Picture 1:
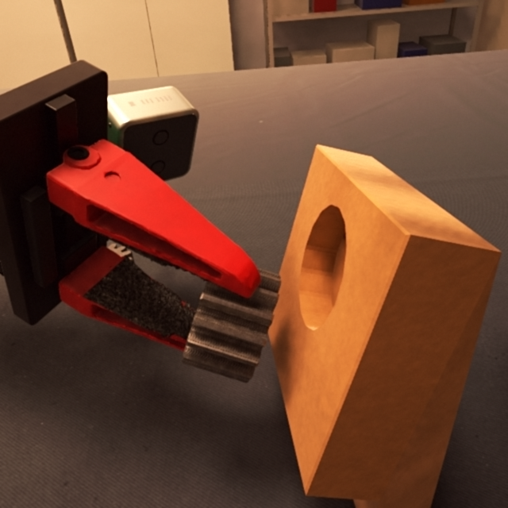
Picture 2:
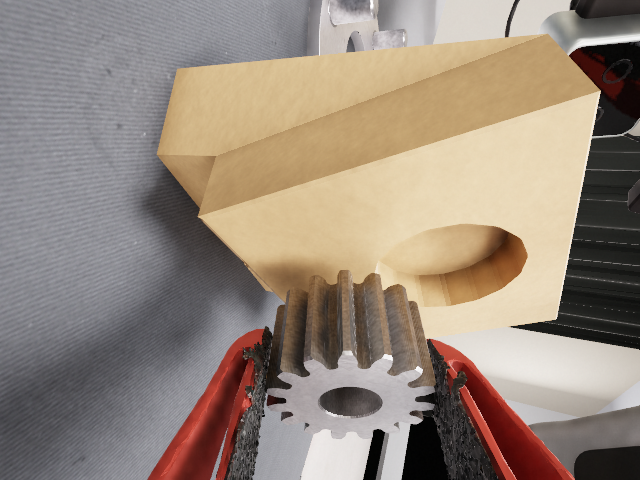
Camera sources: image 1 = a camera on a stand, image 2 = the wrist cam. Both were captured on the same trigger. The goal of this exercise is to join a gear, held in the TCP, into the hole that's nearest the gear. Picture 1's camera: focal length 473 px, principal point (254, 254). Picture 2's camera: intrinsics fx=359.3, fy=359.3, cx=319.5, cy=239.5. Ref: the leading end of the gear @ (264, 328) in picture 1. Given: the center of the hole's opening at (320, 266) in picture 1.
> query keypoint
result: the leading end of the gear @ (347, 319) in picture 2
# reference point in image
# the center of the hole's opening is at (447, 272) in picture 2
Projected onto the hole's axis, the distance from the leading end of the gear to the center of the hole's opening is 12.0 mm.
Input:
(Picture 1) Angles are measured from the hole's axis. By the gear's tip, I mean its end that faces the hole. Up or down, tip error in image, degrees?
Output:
Down 9°
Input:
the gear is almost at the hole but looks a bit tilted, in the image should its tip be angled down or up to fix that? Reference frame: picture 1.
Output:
its tip should be angled up.
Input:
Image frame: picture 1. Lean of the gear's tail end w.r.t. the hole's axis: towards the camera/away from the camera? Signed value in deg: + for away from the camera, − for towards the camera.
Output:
8
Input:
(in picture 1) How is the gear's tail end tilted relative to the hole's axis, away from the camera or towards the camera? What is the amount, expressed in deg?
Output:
8° away
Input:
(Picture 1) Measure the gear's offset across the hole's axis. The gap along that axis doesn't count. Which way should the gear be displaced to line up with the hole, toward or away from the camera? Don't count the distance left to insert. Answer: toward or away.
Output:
toward
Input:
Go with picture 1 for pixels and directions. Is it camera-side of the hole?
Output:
No.
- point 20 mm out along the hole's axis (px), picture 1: (264, 257)
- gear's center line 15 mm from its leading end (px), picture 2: (348, 364)
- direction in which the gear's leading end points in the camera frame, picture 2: [0.03, -0.63, 0.78]
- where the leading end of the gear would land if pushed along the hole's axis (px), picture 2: (345, 285)
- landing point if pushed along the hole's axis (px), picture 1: (294, 332)
